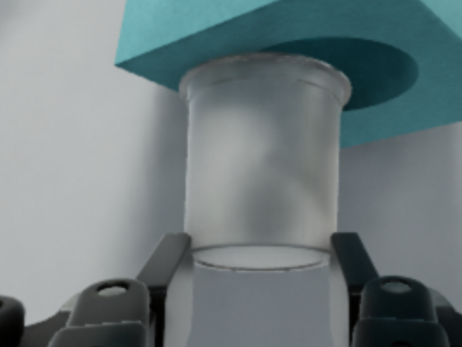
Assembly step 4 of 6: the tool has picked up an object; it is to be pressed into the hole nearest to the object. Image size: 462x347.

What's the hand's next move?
Swing the object's tail end 2 degrees farther from the camera, pivoting on its leading end. Shift the object 17.4 mm right and 5.2 mm closer to the camera. Then slide it straight in.
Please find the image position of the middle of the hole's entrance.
(325, 80)
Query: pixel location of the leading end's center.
(265, 91)
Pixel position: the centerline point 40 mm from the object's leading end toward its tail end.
(260, 242)
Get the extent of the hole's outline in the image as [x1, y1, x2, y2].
[232, 37, 418, 112]
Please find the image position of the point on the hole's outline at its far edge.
(322, 113)
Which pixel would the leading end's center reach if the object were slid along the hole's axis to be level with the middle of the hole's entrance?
(265, 88)
